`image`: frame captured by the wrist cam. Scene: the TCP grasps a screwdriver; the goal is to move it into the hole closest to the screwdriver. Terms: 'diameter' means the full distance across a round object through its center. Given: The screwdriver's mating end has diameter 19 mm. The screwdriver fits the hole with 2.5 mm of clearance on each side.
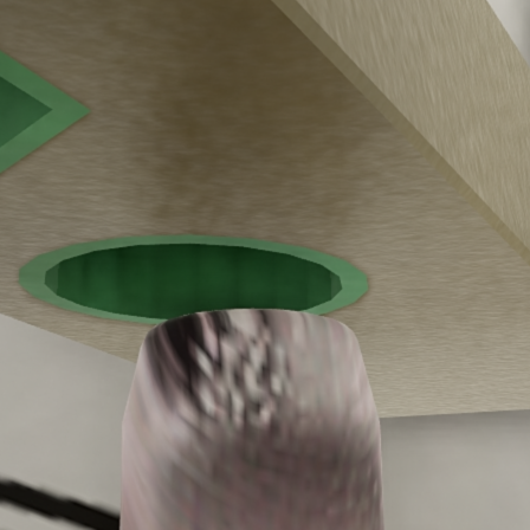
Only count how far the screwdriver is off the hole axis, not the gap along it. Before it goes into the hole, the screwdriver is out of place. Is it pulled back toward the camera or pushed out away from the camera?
Pulled back
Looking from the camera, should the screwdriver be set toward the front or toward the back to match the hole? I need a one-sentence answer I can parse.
It should be set toward the back.
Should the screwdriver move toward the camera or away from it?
away
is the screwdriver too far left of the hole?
no
